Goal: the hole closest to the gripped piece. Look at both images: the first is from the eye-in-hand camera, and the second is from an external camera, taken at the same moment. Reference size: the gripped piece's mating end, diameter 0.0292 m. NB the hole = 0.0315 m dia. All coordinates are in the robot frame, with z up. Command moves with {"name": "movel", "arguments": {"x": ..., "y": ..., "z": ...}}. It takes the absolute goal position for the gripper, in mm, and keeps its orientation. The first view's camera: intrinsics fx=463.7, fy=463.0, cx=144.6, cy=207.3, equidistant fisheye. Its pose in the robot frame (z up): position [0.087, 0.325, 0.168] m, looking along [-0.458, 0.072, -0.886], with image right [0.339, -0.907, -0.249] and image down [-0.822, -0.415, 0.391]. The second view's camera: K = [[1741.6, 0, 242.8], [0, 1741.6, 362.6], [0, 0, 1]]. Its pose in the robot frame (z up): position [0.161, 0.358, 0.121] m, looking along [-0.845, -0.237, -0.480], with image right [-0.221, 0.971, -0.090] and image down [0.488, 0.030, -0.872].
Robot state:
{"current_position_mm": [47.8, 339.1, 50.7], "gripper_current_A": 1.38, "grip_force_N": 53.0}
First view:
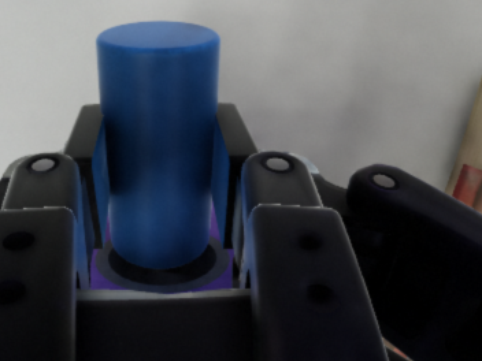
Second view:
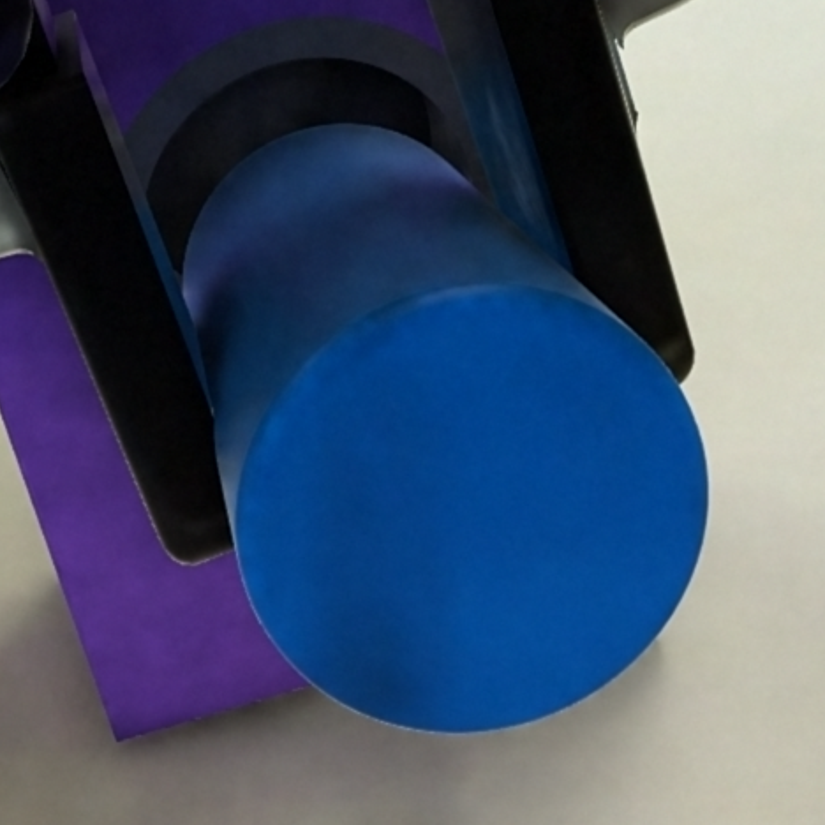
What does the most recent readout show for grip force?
53.0 N
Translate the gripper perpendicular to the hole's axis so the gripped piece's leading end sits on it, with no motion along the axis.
{"name": "movel", "arguments": {"x": 48.4, "y": 337.5, "z": 55.3}}
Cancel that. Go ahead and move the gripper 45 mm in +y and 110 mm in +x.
{"name": "movel", "arguments": {"x": 157.8, "y": 384.1, "z": 50.7}}
